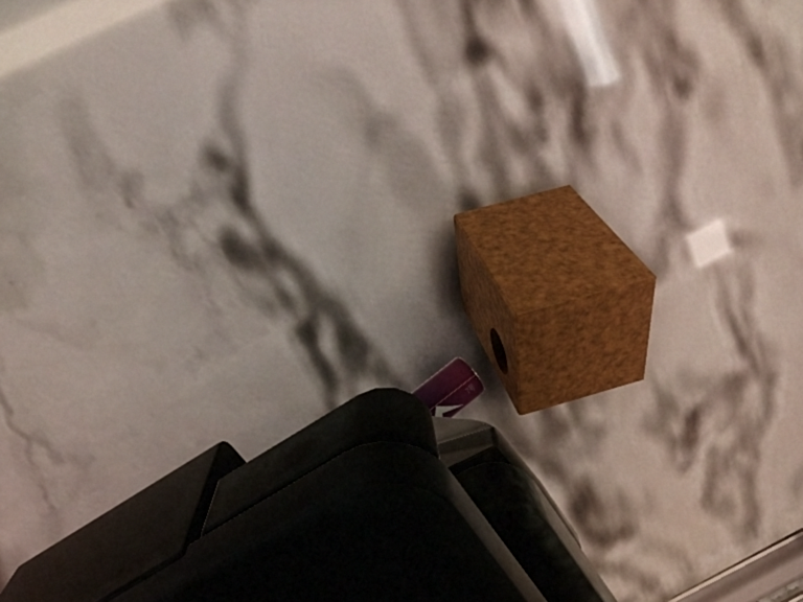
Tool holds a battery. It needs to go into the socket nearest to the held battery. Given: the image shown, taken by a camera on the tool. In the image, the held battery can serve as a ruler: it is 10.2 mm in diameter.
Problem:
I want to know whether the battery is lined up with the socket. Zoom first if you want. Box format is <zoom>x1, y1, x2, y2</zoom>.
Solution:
<zoom>390, 310, 540, 460</zoom>
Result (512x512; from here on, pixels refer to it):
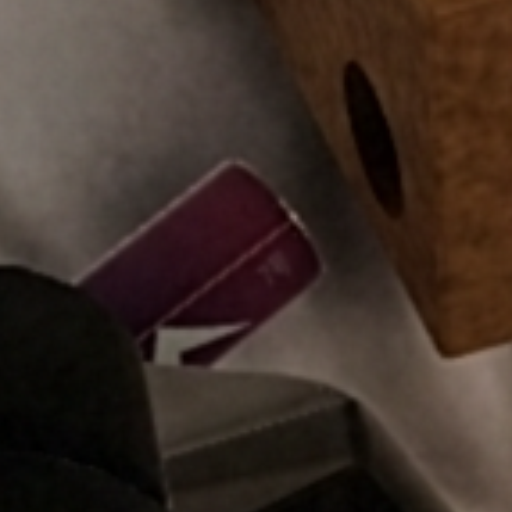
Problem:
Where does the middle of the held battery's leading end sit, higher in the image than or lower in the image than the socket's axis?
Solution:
lower
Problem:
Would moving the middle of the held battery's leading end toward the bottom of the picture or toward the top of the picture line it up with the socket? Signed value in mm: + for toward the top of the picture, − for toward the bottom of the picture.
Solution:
3
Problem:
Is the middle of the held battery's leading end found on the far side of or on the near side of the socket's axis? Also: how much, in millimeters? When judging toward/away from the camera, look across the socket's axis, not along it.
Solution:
8 mm to the far side
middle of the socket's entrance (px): (372, 140)
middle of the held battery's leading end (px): (283, 212)
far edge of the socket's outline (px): (355, 146)
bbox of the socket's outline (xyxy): [344, 60, 403, 221]
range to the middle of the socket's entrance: 15.5 cm
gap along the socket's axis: 6 mm
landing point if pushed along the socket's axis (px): (360, 190)
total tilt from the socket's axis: 22.2°
